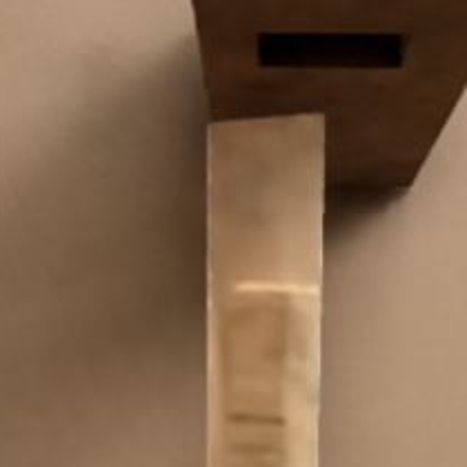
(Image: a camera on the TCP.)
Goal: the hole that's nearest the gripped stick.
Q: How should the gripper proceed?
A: Swing the gripped stick's back end 6° toward the viewer, pivoting on its leading end. Shift the gripped stick 9.1 mm to the right. Then push it straight in.
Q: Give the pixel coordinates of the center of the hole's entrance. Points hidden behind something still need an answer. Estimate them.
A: (332, 51)
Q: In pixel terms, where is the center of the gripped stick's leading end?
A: (268, 116)
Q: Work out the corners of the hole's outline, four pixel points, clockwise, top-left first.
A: (256, 32), (413, 34), (401, 68), (257, 67)
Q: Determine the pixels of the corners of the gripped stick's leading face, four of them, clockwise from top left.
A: (211, 111), (325, 111), (323, 121), (213, 121)
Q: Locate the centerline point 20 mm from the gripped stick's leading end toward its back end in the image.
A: (269, 255)
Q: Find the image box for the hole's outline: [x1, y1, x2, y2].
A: [256, 32, 413, 68]
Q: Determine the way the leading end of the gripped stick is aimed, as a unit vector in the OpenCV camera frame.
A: [-0.01, -1.00, 0.10]
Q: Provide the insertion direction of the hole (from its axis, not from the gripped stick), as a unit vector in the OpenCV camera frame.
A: [0.01, -0.98, 0.20]
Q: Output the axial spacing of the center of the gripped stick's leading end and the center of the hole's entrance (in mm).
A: 9.4
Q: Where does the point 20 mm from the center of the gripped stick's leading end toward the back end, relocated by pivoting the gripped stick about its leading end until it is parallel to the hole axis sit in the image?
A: (267, 251)
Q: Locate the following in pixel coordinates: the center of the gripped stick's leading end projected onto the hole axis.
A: (332, 112)
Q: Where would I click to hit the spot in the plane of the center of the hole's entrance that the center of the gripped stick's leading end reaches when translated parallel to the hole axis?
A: (268, 56)
